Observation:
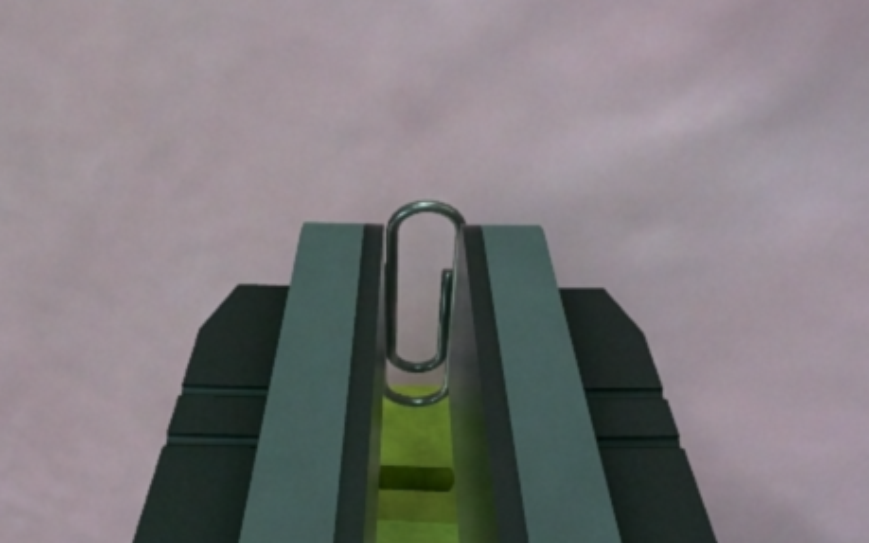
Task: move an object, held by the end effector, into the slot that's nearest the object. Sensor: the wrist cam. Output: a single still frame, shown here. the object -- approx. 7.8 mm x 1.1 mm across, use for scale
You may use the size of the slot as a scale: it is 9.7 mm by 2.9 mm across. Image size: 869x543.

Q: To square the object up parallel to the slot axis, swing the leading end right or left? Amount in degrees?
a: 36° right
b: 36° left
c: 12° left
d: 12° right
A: d

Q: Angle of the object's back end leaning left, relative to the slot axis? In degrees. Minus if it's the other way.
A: -12

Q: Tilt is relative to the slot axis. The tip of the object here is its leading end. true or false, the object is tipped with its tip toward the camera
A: false

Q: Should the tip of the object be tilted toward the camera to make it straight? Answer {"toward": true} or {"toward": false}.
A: {"toward": true}

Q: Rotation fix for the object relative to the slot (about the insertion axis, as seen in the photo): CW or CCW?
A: CW

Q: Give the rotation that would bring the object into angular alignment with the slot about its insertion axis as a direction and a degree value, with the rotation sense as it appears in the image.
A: clockwise 9 deg

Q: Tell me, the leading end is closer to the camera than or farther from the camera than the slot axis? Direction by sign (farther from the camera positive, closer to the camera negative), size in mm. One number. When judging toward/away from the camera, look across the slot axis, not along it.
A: 2

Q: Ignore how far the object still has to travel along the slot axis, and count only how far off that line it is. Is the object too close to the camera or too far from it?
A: Too far

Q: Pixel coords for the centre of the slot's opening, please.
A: (411, 478)

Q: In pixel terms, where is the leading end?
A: (414, 404)

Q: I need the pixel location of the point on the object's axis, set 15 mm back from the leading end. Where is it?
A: (418, 310)

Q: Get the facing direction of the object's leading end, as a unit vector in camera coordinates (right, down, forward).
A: [-0.03, 0.77, 0.64]

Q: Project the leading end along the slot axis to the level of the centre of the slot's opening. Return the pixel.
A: (430, 453)

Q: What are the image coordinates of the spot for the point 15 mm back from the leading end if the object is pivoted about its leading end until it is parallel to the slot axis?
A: (382, 310)
